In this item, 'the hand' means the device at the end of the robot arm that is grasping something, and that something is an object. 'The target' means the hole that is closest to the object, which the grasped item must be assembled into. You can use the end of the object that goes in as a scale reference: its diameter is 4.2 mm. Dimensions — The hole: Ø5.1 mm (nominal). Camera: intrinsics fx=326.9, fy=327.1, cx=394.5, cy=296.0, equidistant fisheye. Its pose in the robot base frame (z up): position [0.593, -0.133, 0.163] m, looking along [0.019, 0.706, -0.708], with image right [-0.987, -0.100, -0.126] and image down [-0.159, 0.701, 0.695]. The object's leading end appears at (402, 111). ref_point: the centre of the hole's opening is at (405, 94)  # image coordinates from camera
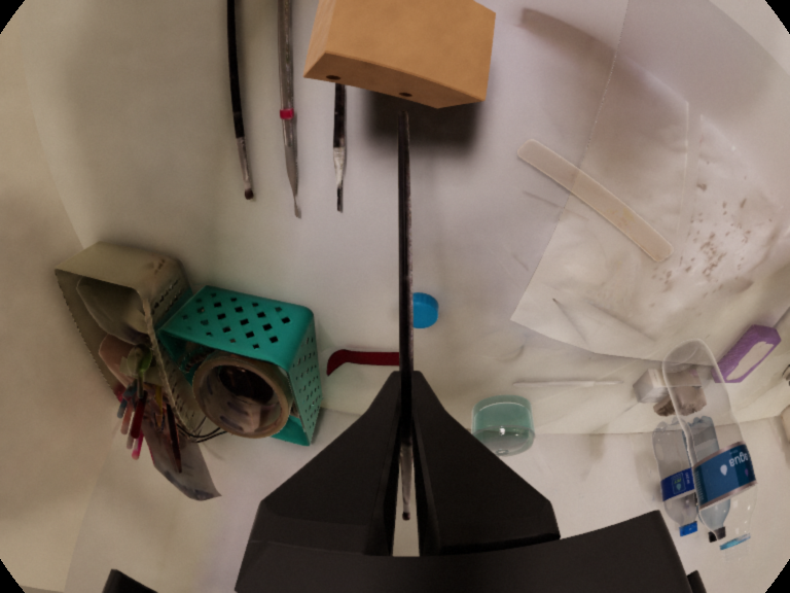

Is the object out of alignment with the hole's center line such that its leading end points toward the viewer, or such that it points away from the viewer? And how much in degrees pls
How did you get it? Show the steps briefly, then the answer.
If it were straight, the object would be seen about 77° from end-on
It's seen about 64° from end-on
Its back end leans 77 - 64 = 13° toward the viewer, so its leading end points away from the viewer
=> 13 degrees away
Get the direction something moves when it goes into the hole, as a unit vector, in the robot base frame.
[0.00, -0.90, -0.43]
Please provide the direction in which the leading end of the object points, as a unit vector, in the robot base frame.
[0.17, -0.77, -0.62]
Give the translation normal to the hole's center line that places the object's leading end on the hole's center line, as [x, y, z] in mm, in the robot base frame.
[0.2, 1.0, -2.0]
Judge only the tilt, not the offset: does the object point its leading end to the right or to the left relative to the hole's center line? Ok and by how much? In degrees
9 degrees left
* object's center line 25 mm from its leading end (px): (404, 174)
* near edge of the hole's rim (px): (405, 92)
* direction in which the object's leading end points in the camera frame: [-0.01, -0.99, -0.10]
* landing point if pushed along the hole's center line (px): (405, 93)
